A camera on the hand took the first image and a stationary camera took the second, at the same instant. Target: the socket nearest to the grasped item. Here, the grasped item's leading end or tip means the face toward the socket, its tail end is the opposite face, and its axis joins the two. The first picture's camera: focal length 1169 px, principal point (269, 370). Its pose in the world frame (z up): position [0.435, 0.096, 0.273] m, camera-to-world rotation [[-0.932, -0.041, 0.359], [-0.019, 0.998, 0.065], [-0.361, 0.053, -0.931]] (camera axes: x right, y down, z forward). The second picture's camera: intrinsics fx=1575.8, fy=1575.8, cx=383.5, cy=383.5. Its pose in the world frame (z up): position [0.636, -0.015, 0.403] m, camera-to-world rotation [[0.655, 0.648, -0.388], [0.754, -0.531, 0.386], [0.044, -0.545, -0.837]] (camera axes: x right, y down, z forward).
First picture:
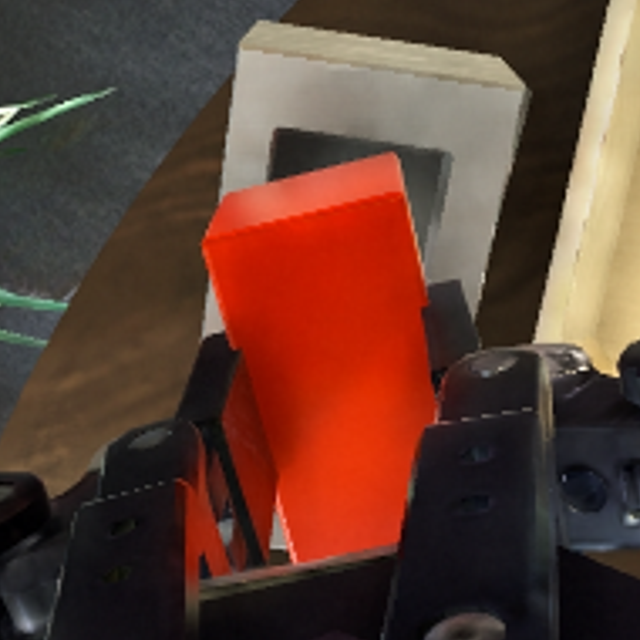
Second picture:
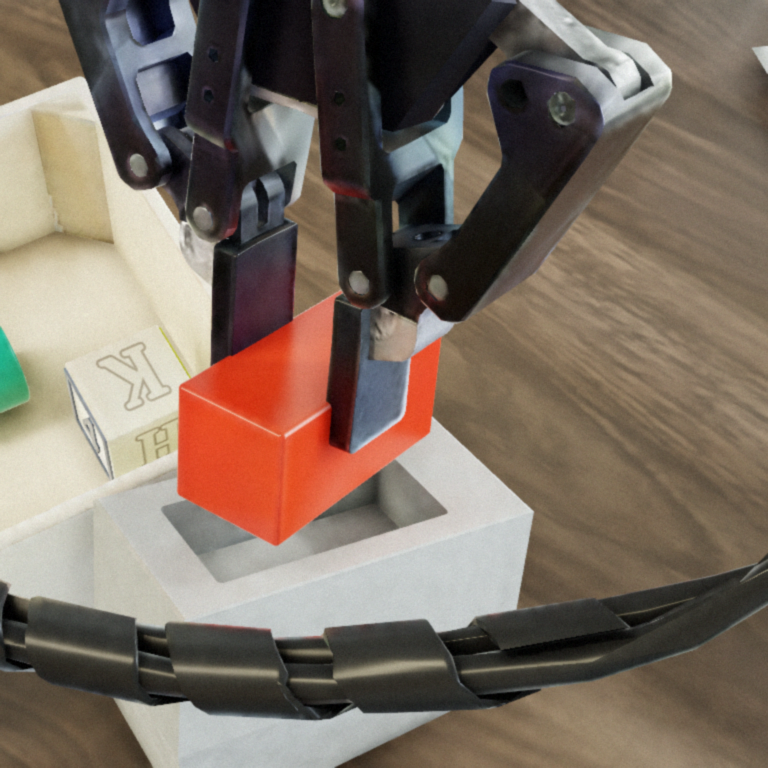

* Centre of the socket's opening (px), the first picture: (334, 310)
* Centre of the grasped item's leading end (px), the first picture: (350, 342)
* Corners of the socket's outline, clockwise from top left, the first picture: (273, 124), (454, 152), (389, 476), (227, 450)
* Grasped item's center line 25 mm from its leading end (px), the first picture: (347, 399)
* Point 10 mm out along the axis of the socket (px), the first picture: (333, 329)
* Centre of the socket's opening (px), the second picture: (305, 510)
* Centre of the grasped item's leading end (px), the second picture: (308, 464)
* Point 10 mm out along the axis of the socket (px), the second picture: (308, 475)
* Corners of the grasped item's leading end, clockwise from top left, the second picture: (174, 495), (336, 389), (431, 435), (275, 551)
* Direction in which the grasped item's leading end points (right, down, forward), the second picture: [-0.09, 0.84, 0.54]
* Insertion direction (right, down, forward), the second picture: [-0.09, 0.84, 0.53]
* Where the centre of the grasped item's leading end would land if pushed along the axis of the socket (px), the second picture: (305, 501)
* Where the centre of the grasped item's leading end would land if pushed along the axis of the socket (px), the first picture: (350, 321)
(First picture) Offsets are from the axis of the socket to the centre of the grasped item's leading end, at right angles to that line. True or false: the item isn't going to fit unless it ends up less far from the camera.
True
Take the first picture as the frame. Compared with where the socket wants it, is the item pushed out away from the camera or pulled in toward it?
Pushed out
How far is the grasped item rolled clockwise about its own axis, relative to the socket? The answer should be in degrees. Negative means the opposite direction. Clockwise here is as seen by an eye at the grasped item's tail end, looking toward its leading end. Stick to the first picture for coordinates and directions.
-23
